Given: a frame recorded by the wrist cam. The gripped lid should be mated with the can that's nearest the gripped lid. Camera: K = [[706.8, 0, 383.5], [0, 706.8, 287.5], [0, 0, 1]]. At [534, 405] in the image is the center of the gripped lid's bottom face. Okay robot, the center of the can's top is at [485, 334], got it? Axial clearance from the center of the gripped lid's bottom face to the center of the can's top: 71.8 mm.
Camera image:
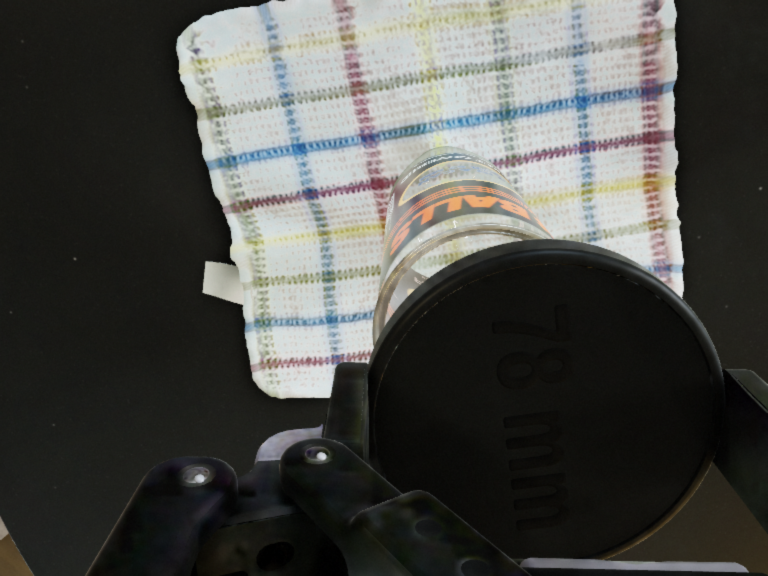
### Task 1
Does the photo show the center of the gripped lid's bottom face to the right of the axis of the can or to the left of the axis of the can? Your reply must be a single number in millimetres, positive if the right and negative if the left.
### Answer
+6.7
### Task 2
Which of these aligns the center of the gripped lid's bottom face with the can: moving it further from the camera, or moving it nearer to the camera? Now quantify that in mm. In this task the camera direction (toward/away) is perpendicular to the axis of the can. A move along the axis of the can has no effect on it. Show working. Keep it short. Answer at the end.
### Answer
Leading end at [534, 405], can at [485, 334]
Gap along the axis ≈ 71.8 mm
Pushed straight on, it lands at [495, 299]
Its miss has a component of 30.7 px nearer to the camera
Scale that way ≈ 2.83 px/mm
Offset = 30.7 / 2.83 = 10.8 mm
Answer: 10.8 mm further
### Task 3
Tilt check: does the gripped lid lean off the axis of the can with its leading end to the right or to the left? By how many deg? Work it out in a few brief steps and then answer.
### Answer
Leading end at [534, 405]
10 mm back along its center line: [542, 427]
If it were straight, that would be at [542, 427]
The difference has a component of 0.4 px to the right
At about 4.69 px/mm, that's 0.4 / 4.69 = 0.1 mm
Its tail end leans asin(0.1 / 10) = 1° that way, so its leading end points to the left
Answer: 1 deg left
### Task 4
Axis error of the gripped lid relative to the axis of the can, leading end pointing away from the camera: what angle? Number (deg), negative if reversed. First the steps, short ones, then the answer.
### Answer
Leading end at [534, 405]
10 mm back along its center line: [542, 427]
If it were straight, that would be at [542, 427]
The difference has a component of 0.2 px nearer to the camera
At about 4.06 px/mm, that's 0.2 / 4.06 = 0.0 mm
Its tail end leans asin(0.0 / 10) = 0° that way
Answer: 0
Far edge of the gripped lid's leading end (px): [577, 541]
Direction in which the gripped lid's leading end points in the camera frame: [0.02, -0.32, 0.95]
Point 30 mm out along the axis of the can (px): [496, 374]
